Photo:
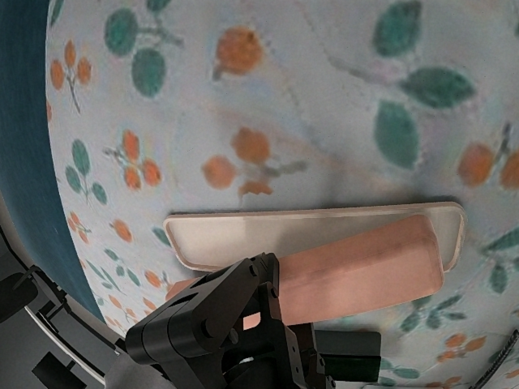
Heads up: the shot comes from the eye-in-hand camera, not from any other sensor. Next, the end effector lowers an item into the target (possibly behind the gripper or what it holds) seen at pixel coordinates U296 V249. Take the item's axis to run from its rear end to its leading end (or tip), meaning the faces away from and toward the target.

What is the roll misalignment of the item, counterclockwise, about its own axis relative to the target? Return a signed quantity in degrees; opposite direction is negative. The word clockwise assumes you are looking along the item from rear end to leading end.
17
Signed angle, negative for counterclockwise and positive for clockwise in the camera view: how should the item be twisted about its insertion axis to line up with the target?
17°
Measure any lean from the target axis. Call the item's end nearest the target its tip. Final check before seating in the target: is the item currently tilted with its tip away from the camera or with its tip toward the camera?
It is tilted with its tip 4° away from the camera.
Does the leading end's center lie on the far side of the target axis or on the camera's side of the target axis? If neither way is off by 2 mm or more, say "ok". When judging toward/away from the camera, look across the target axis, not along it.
far side
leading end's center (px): (282, 286)
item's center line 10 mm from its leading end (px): (278, 296)
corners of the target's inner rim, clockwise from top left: (161, 220), (465, 208), (452, 271), (183, 266)
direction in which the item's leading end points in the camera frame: [0.32, -0.40, 0.86]
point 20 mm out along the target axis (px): (287, 271)
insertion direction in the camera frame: [0.33, -0.46, 0.82]
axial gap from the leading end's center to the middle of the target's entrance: 8.0 mm
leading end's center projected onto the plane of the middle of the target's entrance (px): (286, 278)
